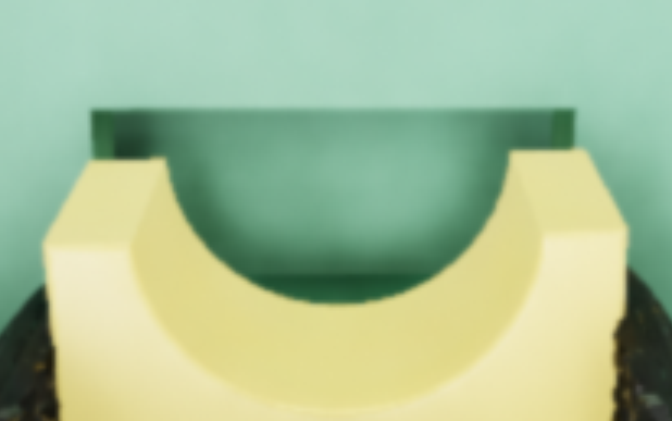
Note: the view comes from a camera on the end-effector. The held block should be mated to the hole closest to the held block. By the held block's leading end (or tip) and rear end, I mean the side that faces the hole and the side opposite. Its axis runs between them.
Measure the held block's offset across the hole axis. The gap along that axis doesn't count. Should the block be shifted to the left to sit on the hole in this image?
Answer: Yes
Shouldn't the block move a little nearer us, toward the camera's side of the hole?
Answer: Yes
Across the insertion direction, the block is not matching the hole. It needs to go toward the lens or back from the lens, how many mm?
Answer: Toward the lens, 2 mm.
